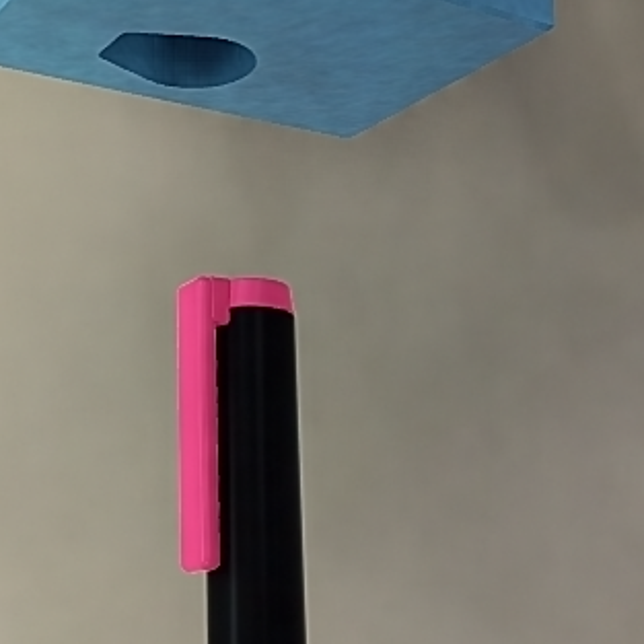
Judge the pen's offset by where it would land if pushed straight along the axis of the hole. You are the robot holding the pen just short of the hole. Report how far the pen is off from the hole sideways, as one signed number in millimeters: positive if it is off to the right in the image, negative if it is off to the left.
+6.0 mm
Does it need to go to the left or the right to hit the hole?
left
